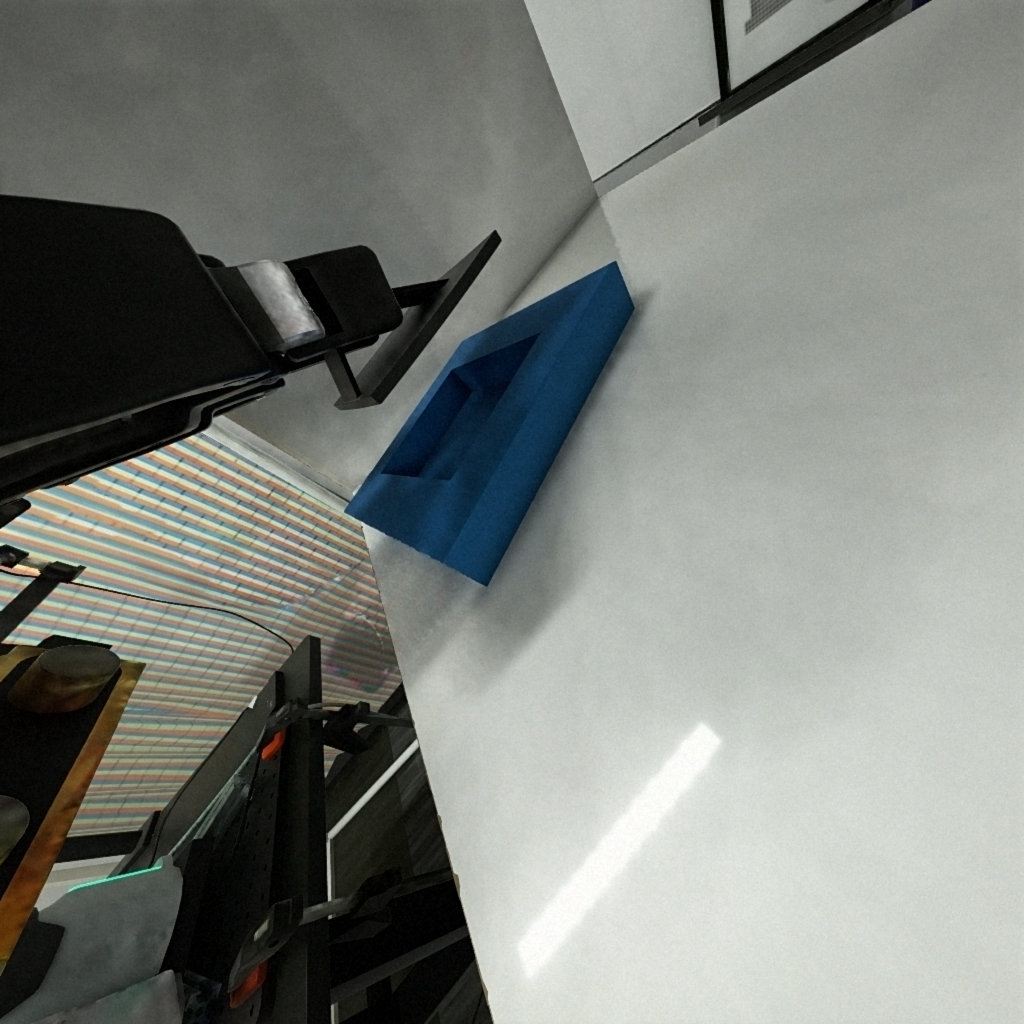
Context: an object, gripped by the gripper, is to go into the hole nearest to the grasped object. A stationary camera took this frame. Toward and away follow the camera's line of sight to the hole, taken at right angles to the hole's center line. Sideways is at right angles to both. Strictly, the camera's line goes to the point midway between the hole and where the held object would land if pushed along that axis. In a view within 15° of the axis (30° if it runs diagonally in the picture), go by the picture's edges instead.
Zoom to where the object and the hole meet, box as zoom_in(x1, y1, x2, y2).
zoom_in(230, 190, 630, 590)
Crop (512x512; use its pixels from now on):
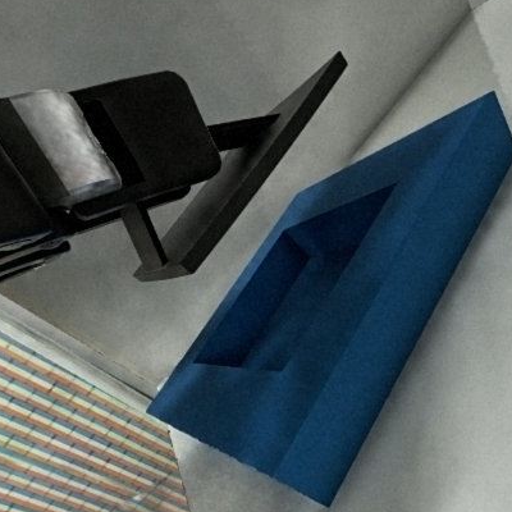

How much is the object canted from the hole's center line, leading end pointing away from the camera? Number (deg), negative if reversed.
0

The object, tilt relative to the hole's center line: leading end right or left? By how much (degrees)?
right, 1 degree

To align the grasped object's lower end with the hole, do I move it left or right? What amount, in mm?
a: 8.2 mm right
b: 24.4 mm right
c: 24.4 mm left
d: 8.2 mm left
d

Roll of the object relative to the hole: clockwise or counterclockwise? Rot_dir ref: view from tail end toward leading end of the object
clockwise

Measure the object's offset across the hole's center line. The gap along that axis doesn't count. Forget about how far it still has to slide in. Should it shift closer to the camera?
Yes

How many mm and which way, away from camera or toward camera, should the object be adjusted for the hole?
4.4 mm toward the camera.

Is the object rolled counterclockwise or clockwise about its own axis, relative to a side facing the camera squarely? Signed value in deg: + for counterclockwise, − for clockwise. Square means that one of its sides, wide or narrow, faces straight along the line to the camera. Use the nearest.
23

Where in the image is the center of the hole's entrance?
(283, 283)

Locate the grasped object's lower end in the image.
(231, 194)

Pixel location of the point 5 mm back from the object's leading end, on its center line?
(217, 179)

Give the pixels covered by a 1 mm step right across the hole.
2.9

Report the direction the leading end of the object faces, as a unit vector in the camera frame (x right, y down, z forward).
[0.61, 0.49, 0.62]

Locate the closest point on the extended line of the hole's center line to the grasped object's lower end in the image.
(214, 216)

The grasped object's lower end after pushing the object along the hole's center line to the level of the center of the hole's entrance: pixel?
(296, 262)
